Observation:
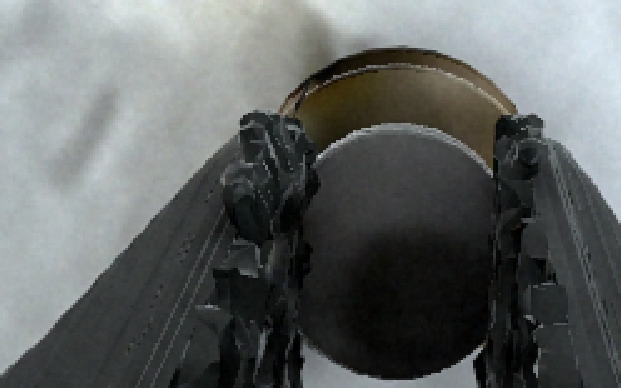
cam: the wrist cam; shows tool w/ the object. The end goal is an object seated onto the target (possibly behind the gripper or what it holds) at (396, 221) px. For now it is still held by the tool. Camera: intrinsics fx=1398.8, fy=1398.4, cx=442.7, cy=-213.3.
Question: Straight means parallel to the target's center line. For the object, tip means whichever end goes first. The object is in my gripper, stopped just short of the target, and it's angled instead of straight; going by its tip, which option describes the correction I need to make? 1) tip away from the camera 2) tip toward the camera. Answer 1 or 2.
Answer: 2
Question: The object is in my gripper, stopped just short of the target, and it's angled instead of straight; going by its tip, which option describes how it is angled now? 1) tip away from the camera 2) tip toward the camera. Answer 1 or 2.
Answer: 1
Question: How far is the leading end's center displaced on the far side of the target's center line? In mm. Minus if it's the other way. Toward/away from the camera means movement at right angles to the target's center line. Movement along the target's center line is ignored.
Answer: 0
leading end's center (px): [397, 242]
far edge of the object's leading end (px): [392, 364]
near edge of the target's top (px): [402, 65]
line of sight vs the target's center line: 17.3°
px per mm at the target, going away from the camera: 13.1
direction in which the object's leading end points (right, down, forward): [-0.01, 0.12, 0.99]
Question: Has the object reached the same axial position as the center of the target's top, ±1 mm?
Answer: no
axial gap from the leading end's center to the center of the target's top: 5 mm
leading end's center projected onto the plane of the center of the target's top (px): [398, 219]
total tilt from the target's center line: 6.9°
